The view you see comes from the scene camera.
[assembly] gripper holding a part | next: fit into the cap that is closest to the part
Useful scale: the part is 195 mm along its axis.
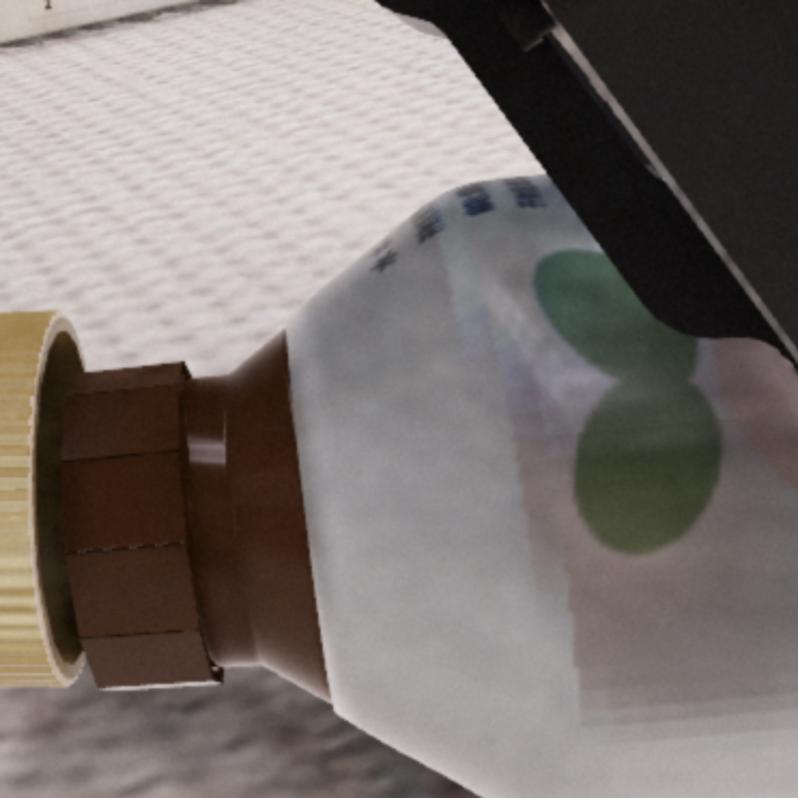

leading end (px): (95, 530)
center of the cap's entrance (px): (70, 494)
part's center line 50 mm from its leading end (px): (603, 484)
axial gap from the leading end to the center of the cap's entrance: 2.3 mm
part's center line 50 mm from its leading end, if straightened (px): (606, 522)
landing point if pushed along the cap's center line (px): (73, 530)
